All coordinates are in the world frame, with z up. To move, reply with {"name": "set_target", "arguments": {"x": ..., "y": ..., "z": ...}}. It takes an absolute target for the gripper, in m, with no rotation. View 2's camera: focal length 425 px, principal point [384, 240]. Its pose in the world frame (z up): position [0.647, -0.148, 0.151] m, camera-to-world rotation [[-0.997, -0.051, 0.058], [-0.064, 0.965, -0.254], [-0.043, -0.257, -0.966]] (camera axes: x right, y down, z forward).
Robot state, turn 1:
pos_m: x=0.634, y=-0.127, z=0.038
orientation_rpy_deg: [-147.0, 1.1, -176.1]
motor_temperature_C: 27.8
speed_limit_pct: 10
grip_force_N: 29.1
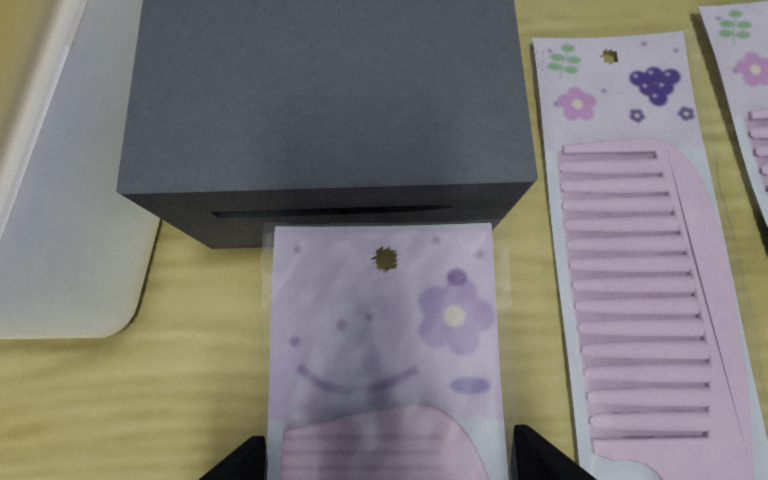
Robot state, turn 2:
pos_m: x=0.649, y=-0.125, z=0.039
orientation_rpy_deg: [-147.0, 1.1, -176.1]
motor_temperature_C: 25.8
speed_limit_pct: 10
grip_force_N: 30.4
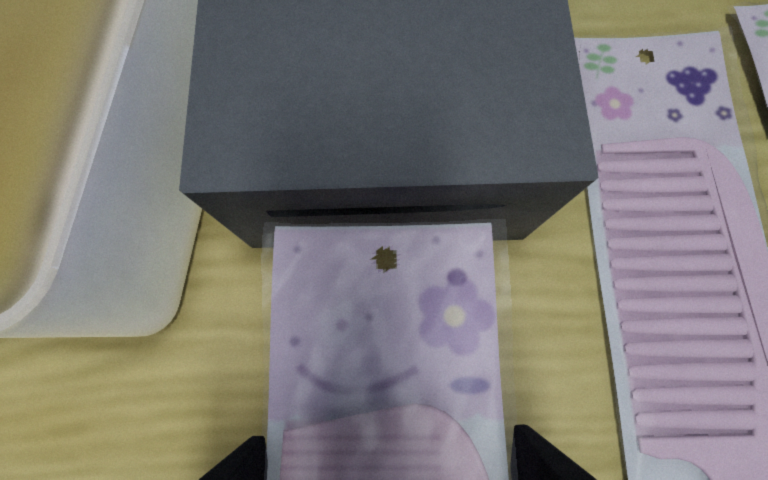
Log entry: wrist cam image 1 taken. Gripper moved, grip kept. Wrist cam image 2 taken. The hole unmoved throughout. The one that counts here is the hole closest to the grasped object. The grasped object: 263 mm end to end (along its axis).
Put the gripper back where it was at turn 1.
{"name": "set_target", "arguments": {"x": 0.634, "y": -0.127, "z": 0.038}}
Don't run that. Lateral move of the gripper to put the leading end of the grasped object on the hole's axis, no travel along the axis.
{"name": "set_target", "arguments": {"x": 0.649, "y": -0.125, "z": 0.036}}
